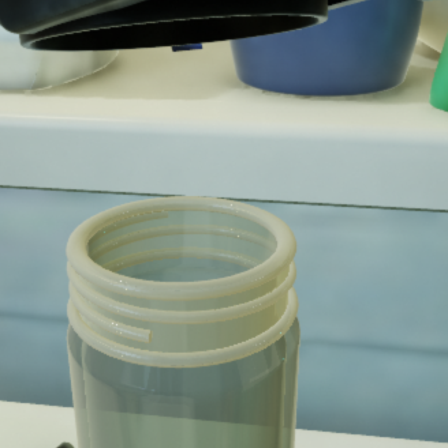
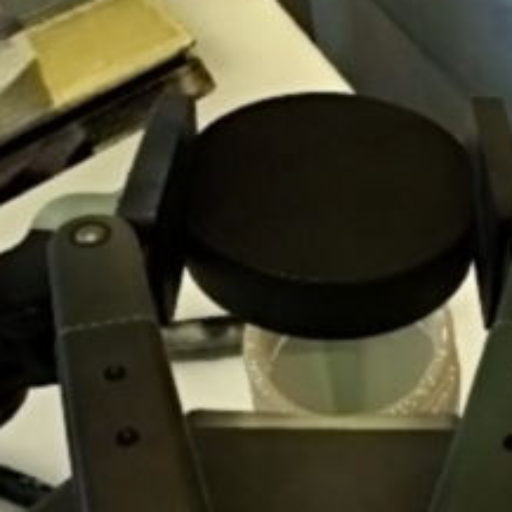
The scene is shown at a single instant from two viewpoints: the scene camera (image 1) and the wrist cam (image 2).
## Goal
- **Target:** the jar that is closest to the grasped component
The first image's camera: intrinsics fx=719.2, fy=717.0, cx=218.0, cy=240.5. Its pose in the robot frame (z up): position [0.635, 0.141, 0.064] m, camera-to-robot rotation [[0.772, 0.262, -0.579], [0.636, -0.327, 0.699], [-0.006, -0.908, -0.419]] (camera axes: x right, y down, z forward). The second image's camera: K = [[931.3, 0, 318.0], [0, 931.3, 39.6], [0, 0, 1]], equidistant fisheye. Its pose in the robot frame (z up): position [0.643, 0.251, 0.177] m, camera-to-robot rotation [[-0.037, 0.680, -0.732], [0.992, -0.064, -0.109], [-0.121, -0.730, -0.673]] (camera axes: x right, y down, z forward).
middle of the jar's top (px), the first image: (182, 233)
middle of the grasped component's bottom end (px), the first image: (176, 35)
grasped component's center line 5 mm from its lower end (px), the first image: (173, 4)
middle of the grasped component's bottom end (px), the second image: (326, 232)
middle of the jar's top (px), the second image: (346, 334)
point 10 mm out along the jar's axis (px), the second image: (341, 310)
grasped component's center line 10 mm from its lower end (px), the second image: (327, 188)
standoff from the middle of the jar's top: 37 mm
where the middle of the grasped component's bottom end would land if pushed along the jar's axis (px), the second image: (347, 334)
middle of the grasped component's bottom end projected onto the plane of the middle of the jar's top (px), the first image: (182, 233)
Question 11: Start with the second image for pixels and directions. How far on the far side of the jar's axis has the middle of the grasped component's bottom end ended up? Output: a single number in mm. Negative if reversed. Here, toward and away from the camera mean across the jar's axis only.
0
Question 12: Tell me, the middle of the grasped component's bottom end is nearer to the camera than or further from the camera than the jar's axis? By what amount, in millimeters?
0 mm
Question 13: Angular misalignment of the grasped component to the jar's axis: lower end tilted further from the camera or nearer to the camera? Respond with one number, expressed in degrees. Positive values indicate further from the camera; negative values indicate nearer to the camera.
-11
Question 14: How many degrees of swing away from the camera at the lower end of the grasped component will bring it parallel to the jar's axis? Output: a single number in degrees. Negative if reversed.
11
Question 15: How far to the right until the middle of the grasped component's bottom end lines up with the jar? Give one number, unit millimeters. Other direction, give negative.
0
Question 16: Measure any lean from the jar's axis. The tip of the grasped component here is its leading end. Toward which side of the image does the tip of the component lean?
Left
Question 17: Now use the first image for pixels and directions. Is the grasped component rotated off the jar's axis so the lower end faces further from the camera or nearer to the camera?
nearer
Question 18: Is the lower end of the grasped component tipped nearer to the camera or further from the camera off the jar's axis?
nearer
